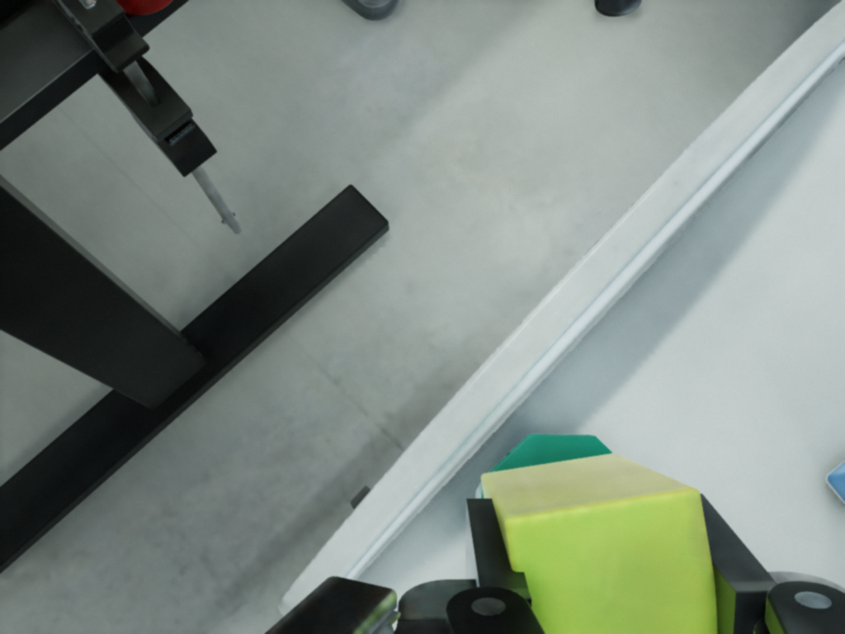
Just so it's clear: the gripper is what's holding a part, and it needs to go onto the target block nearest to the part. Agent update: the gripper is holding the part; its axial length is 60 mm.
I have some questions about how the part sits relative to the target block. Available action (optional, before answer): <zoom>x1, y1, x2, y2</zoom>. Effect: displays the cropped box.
<zoom>380, 334, 680, 634</zoom>
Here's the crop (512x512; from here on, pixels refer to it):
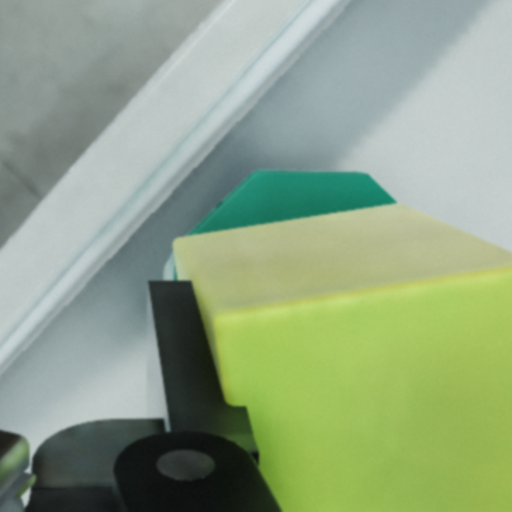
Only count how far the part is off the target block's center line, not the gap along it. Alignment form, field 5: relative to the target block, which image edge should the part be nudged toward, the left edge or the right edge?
Right edge
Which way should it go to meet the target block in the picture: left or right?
Right
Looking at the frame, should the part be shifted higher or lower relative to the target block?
Higher
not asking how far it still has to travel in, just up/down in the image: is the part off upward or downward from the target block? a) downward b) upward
a
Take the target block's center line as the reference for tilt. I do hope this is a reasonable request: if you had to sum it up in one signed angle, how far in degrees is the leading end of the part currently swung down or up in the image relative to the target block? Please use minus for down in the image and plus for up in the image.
+11°
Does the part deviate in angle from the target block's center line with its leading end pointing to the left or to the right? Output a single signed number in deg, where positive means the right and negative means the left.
-1
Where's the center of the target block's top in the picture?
[313, 308]
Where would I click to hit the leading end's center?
[306, 334]
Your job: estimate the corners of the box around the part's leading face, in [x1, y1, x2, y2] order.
[170, 201, 442, 469]
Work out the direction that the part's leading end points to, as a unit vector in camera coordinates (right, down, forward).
[0.00, 0.06, 1.00]
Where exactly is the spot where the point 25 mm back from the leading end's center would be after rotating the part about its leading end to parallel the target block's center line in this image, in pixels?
[334, 328]
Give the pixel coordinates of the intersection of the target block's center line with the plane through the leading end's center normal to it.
[330, 303]
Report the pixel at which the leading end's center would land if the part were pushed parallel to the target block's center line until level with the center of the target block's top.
[290, 338]
